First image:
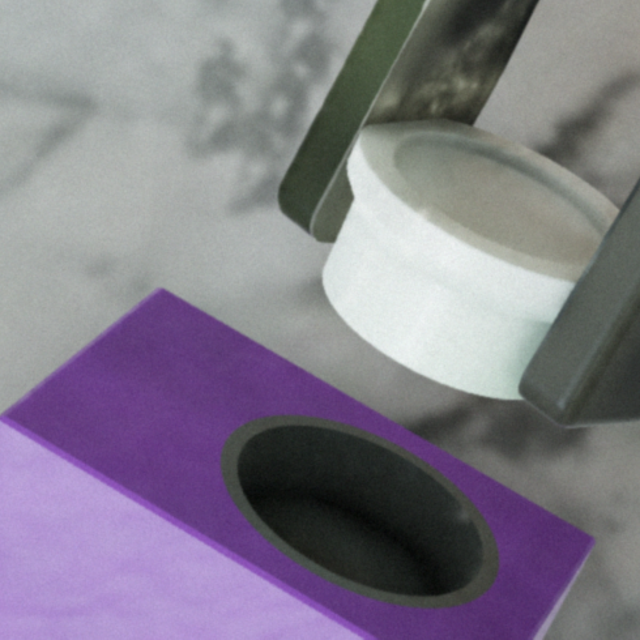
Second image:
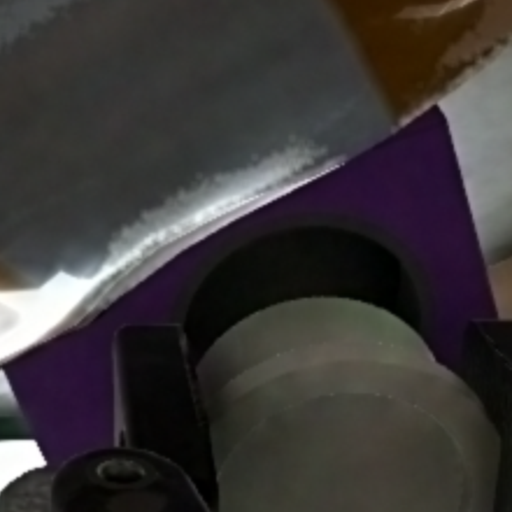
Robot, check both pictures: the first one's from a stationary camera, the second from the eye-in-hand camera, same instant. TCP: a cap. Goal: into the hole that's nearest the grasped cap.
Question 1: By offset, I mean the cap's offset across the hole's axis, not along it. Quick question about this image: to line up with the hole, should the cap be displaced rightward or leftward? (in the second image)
It should be displaced rightward.
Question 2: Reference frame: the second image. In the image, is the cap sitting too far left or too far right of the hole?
Left
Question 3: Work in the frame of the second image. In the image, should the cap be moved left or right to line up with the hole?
Right
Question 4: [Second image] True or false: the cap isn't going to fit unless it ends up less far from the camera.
False
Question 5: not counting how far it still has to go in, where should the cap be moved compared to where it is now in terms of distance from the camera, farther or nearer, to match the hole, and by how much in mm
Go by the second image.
farther, 5.3 mm
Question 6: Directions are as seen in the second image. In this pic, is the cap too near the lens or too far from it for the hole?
Too near
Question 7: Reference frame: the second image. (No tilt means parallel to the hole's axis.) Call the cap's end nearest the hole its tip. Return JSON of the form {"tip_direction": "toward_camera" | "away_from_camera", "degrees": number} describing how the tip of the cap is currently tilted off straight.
{"tip_direction": "away_from_camera", "degrees": 2}
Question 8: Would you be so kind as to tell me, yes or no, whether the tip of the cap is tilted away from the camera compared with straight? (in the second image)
Yes
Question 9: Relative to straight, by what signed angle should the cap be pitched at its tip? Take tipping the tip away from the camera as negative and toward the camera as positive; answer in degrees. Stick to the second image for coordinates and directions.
+2°
